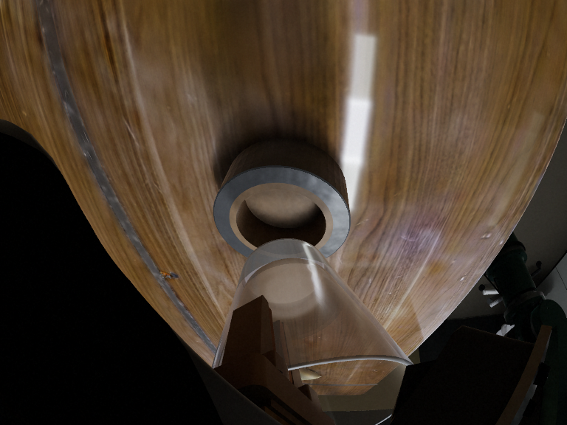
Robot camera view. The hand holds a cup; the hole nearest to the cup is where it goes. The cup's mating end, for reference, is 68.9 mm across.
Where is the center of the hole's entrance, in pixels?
(280, 225)

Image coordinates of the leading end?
(284, 274)

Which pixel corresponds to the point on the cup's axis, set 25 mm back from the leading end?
(289, 297)

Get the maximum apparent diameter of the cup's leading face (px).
84 px

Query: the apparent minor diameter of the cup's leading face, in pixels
67 px

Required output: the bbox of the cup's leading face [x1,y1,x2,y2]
[242, 237, 325, 304]

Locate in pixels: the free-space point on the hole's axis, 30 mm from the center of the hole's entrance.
(275, 255)

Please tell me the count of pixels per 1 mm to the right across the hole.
1.3

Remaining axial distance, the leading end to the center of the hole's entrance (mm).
40 mm

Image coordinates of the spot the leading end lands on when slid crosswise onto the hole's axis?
(273, 266)

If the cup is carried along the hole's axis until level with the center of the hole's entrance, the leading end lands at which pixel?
(289, 233)

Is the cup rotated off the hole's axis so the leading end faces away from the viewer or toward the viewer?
Away

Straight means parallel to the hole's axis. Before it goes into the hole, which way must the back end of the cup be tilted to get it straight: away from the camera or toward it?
The back end must be tilted 20° away from the camera.

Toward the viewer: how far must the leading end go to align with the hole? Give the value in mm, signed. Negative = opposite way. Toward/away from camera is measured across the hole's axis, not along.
+7

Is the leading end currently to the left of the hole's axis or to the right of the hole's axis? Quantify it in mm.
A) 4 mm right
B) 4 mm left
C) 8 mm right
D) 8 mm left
C

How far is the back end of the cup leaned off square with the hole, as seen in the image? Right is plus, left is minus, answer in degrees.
10°

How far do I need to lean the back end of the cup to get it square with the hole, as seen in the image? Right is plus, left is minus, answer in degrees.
-10°
